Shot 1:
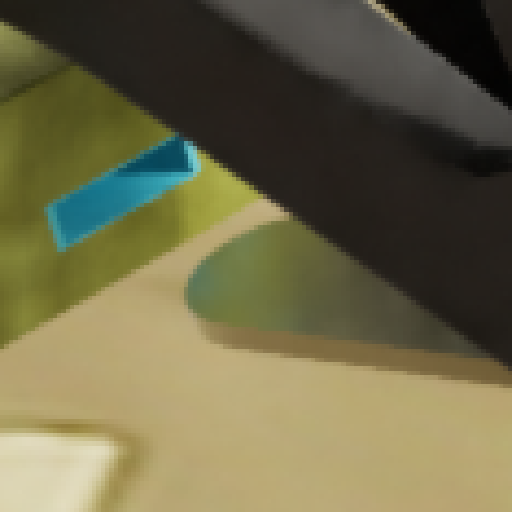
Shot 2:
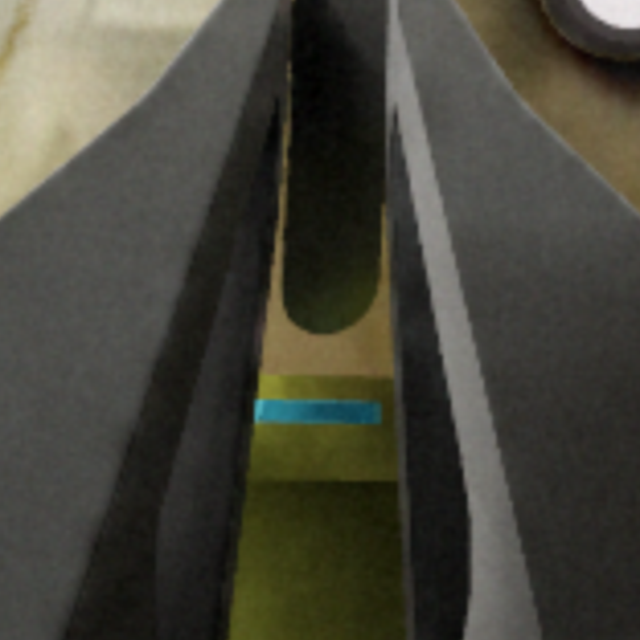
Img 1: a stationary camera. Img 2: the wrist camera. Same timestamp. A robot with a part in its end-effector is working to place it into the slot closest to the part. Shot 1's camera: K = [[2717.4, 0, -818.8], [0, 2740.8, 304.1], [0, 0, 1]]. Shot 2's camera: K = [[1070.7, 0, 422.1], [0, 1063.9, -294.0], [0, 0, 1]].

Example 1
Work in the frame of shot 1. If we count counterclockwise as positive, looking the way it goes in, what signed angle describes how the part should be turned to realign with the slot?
-14°

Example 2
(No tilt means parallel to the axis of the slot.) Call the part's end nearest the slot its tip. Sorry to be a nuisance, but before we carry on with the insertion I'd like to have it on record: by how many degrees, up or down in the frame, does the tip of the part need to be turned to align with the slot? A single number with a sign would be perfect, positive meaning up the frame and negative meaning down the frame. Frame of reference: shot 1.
-4°

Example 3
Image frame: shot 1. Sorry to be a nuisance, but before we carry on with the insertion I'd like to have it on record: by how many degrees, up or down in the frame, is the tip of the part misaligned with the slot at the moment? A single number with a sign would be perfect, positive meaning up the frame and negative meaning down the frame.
+4°

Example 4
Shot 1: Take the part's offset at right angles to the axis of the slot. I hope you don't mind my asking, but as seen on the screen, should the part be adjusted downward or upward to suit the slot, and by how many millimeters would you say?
Upward, 5.1 mm

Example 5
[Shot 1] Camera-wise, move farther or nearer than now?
Nearer
